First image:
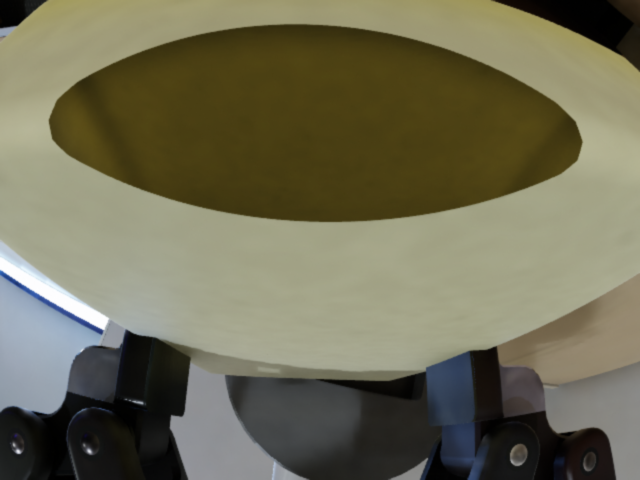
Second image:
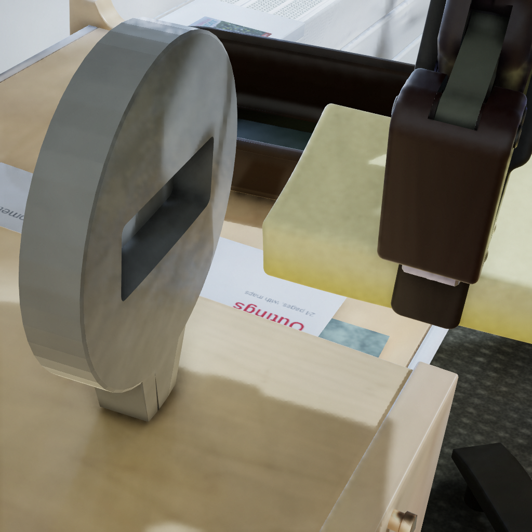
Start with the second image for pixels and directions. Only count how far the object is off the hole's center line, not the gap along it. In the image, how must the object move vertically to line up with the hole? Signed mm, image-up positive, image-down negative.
-20 mm
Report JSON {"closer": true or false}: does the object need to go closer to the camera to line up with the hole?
{"closer": true}
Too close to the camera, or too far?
Too far.
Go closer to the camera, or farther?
Closer.
